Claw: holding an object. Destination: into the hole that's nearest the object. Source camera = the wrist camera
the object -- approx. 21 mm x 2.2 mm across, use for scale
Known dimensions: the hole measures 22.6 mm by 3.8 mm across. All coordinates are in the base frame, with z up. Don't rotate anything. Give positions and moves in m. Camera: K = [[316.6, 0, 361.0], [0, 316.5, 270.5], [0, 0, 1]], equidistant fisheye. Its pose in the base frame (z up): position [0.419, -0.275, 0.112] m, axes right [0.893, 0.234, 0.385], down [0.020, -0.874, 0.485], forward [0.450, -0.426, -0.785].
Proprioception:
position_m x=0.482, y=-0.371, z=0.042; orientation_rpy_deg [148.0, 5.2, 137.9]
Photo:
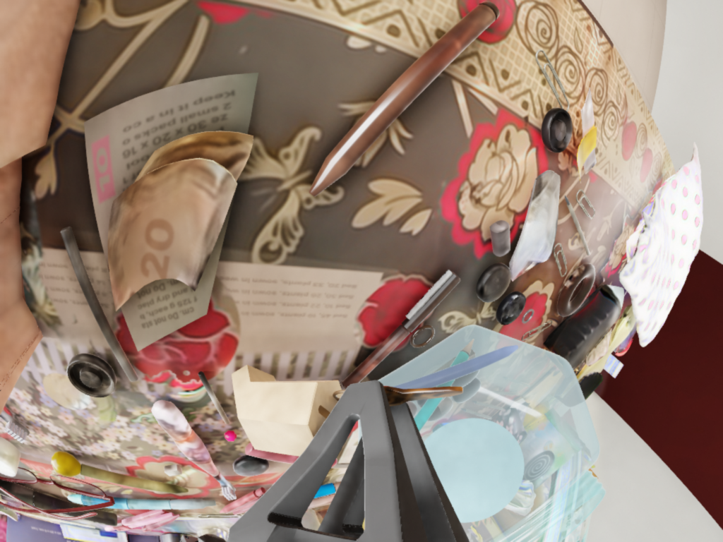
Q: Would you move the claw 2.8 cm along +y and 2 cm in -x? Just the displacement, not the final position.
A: x=-0.020, y=0.028, z=0.000

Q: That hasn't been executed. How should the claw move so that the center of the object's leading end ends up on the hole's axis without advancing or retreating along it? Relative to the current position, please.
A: x=-0.003, y=-0.004, z=0.008
